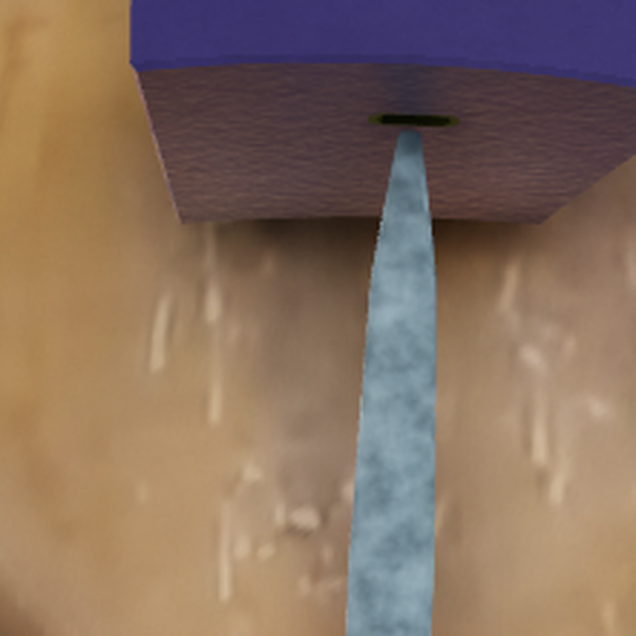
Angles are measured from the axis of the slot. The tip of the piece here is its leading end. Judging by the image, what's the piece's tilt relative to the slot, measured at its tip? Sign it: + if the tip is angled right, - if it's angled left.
3.5°
